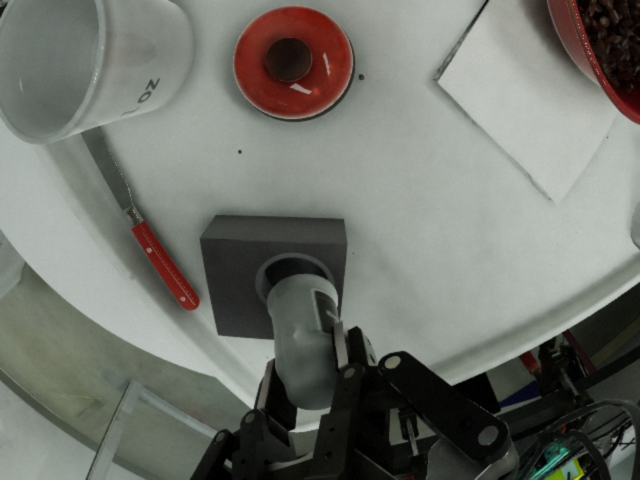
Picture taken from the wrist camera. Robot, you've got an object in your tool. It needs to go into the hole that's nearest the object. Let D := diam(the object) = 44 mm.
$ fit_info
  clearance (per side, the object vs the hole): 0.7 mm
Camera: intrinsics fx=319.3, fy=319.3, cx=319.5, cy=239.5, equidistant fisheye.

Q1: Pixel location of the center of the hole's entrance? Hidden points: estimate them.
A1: x=294, y=287
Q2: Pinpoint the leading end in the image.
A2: x=302, y=301
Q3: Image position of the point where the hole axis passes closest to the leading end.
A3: x=293, y=298
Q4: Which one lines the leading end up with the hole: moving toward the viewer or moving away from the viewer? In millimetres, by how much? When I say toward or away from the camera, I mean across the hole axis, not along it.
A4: 1.8 mm toward
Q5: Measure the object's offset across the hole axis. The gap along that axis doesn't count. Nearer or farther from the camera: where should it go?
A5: nearer
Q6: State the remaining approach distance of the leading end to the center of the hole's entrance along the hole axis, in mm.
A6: 11.4 mm
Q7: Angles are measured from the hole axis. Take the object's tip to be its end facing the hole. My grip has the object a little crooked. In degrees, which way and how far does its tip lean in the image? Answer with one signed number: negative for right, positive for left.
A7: 8.9°
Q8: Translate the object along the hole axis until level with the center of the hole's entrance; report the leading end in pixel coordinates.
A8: x=303, y=290
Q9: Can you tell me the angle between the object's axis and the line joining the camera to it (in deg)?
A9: 41.5
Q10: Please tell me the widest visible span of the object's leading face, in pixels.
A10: 70
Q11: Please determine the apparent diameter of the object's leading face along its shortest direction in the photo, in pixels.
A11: 53
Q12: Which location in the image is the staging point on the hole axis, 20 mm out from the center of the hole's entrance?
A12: x=292, y=307
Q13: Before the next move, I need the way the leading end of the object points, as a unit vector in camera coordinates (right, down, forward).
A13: [-0.14, -0.50, 0.85]
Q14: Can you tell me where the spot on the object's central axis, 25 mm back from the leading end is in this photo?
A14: x=307, y=330
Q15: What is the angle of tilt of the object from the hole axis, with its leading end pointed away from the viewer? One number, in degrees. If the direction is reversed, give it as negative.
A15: -1.3
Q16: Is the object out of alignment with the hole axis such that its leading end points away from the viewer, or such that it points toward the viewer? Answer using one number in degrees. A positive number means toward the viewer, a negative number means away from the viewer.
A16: 1.3
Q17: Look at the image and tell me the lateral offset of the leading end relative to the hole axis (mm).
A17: 6.1
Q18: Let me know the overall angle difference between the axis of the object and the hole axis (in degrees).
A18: 9.0
